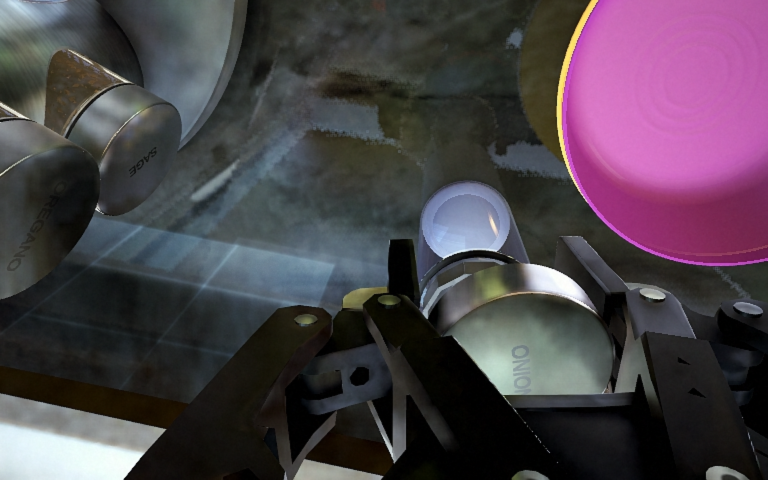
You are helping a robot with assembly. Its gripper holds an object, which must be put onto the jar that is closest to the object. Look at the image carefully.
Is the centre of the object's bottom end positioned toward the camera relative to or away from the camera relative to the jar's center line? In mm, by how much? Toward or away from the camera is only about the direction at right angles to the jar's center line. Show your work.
Leading end at (508, 339), jar at (479, 324)
Gap along the axis ≈ 35.1 mm
Pushed straight on, it lands at (494, 275)
Its miss has a component of 46.5 px toward the camera
Scale that way ≈ 2.77 px/mm
Offset = 46.5 / 2.77 = 16.8 mm
=> toward, 16.8 mm
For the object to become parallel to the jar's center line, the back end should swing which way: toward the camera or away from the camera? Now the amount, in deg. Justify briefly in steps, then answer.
If it were straight, the object would be seen about 34° from end-on
It's seen about 38° from end-on
Its back end leans 38 - 34 = 4° away from the camera, so its leading end points toward the camera
=> toward, 4 deg
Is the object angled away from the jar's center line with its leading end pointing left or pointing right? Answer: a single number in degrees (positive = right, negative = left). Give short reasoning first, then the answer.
Leading end at (508, 339)
10 mm back along its center line: (518, 364)
If it were straight, that would be at (514, 363)
The difference has a component of 4.2 px right
At about 4.37 px/mm, that's 4.2 / 4.37 = 1.0 mm
Its back end leans asin(1.0 / 10) = 6° that way, so its leading end points left
=> -6
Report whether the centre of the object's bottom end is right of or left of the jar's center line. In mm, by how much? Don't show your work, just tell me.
right, 7.3 mm
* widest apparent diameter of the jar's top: 116 px
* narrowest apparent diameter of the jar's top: 98 px
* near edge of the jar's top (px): (470, 273)
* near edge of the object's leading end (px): (497, 264)
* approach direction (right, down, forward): [0.09, -0.40, 0.91]
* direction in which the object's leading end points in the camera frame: [-0.02, -0.43, 0.90]
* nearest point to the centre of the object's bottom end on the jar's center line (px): (489, 396)
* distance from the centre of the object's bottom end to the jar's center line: 18.3 mm
